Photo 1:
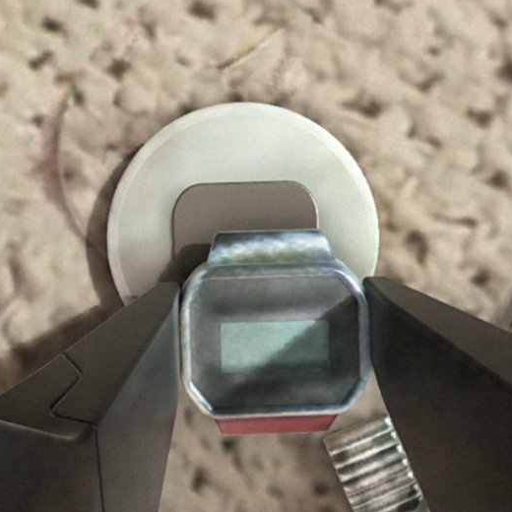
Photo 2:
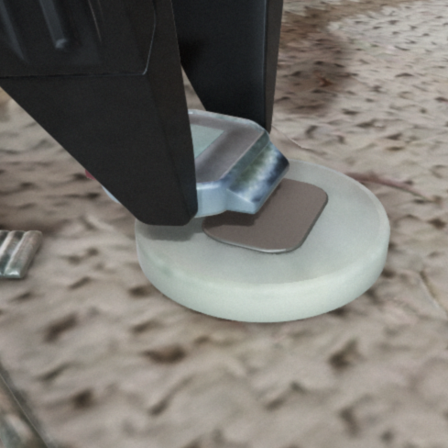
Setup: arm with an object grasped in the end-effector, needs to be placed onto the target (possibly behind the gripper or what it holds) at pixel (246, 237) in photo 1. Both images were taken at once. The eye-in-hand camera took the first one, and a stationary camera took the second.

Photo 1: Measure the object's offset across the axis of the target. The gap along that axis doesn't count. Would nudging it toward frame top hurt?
No
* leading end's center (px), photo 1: (270, 328)
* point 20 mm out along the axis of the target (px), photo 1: (251, 257)
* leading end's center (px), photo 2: (191, 174)
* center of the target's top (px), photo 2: (268, 208)
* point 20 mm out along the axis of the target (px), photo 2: (270, 126)
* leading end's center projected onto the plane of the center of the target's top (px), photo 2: (192, 201)
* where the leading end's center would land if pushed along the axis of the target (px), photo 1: (267, 317)
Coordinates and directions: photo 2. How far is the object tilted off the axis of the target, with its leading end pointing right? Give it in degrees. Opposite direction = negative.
+0.5
